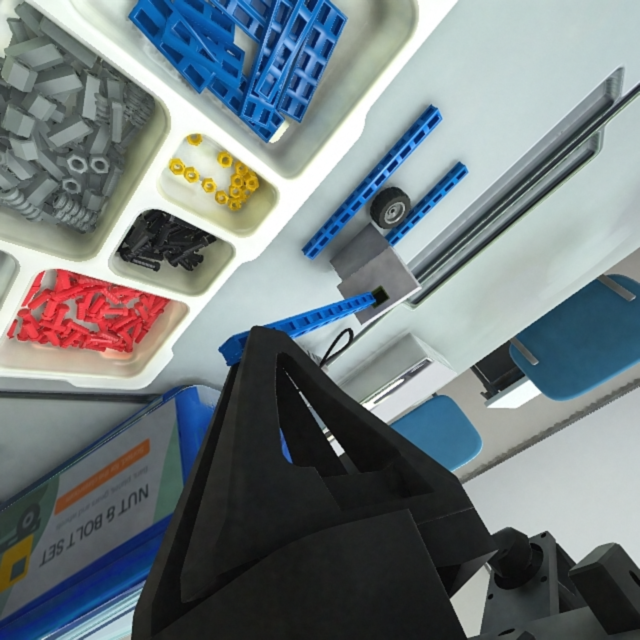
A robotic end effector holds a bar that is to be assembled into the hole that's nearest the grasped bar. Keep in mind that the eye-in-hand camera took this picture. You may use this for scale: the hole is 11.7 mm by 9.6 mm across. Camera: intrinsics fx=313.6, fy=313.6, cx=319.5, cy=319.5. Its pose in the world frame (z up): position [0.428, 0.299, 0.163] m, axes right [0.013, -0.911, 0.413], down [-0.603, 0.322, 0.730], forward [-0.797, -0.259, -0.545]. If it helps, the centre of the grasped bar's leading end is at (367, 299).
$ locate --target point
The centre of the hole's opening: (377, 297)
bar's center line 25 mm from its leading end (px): (352, 305)
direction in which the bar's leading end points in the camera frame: [0.50, -0.19, 0.84]
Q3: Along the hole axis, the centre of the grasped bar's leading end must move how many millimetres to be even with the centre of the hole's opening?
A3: Can't tell exactly when looking along the axis: about 0 to 19 mm. A look from the side would help.
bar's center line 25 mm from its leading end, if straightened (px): (357, 300)
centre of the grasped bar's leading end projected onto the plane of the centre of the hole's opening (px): (369, 299)
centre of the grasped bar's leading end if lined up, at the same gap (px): (376, 297)
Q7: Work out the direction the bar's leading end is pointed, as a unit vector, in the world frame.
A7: [-0.55, -0.74, -0.39]
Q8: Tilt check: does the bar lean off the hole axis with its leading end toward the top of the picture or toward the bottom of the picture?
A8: up
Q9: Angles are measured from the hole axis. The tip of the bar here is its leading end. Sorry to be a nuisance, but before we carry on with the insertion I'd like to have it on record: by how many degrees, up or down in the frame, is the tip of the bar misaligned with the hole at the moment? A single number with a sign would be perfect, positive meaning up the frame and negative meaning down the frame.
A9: +7°
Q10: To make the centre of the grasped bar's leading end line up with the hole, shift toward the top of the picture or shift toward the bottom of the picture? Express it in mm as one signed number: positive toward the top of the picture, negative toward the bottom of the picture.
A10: 1.9
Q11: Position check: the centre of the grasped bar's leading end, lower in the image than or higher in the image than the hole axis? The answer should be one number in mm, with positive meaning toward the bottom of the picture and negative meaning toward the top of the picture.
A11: 1.9
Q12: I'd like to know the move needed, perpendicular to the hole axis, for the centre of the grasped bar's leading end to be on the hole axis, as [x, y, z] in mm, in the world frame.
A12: [3.0, -4.8, 2.3]
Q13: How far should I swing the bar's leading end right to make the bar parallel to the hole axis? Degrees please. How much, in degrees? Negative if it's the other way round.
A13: -7
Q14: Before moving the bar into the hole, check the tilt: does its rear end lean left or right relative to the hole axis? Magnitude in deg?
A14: 7° left
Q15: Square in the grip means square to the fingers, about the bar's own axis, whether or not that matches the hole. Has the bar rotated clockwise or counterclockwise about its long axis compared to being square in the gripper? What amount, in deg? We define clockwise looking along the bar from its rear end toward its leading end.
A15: 13° clockwise
